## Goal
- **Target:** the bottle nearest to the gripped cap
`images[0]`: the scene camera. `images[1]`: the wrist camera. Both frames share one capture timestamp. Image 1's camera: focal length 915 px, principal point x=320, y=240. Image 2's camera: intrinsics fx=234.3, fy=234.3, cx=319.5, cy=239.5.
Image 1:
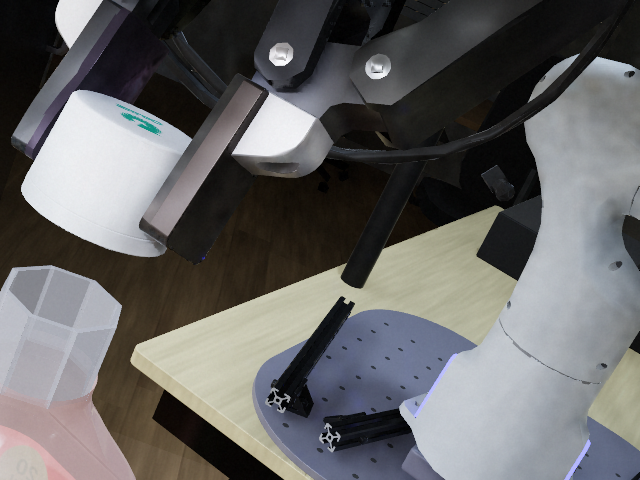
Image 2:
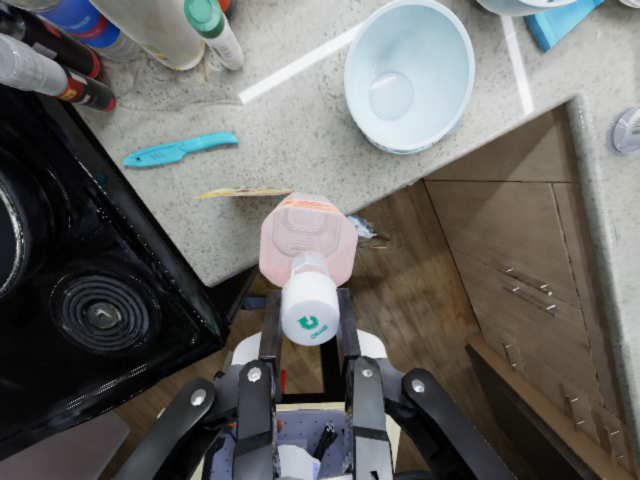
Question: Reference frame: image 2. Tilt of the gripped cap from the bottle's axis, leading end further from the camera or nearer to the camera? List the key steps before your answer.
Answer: Leading end at x=309, y=295
20 mm back along its center line: x=310, y=319
If it were straight, that would be at x=310, y=315
The difference has a component of 4.6 px further from the camera
At about 1.75 px/mm, that's 4.6 / 1.75 = 2.6 mm
Its back end leans asin(2.6 / 20) = 7° that way, so its leading end points nearer to the camera
Final answer: nearer
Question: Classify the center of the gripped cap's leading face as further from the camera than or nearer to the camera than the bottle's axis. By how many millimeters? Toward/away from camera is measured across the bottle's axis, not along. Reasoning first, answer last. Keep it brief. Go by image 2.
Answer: Image 2: leading end at x=309, y=295, bottle at x=309, y=280
Image 1: leading end at x=95, y=218, bottle at x=63, y=297
Let g be the gap along the axis, d the offset away from image 2's camera, and s the offset to the right in image 2
s ≈ -0.3 mm
In image 2 it looks 8.6 mm out along the axis: 0.42 g + 0.91 d = 8.6
In image 1 it looks 17.9 mm out along the axis: 0.88 g + 0.41 d + 0.25 s = 17.9
Solving: g = 20.4 mm, d = 0.0 mm
Final answer: 0.0 mm
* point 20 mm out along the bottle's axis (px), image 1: x=93, y=219
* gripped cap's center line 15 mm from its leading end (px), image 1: x=124, y=156
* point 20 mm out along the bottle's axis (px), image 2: x=310, y=295
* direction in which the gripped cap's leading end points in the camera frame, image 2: [-0.06, -0.38, 0.92]
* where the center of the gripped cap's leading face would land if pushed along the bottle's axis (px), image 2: x=309, y=280
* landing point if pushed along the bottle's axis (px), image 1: x=64, y=298
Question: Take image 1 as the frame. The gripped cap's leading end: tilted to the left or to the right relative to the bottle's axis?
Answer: left
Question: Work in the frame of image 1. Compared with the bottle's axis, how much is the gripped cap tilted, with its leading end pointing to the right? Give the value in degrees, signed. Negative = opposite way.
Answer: -4
